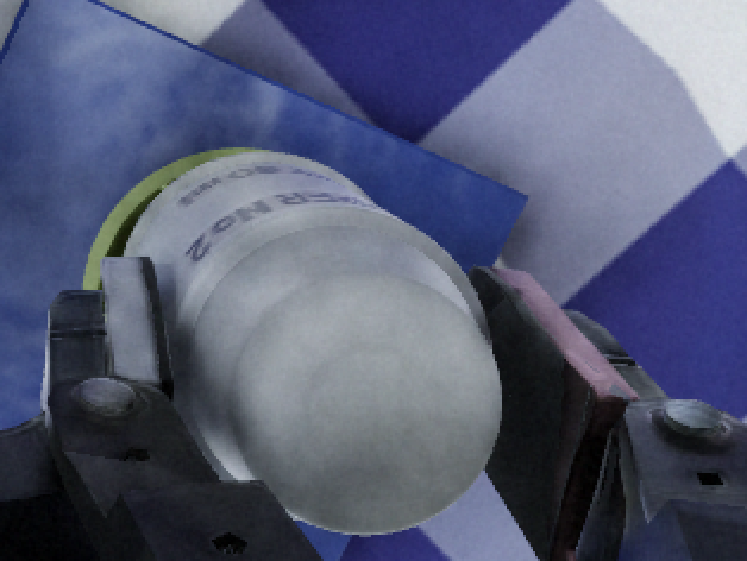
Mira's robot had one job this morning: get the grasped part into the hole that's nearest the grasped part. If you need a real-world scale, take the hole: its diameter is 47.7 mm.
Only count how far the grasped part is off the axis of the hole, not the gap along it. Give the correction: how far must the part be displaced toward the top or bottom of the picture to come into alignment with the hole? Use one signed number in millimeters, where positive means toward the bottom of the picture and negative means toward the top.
+4.8 mm
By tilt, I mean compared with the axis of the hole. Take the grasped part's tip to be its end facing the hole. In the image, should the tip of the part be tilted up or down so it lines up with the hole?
up
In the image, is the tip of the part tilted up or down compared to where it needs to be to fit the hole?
down
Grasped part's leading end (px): (259, 292)
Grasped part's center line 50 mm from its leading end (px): (328, 365)
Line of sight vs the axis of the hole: 16 deg
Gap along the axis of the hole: 14.5 mm
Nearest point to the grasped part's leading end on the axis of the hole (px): (249, 321)
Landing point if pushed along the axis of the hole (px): (245, 273)
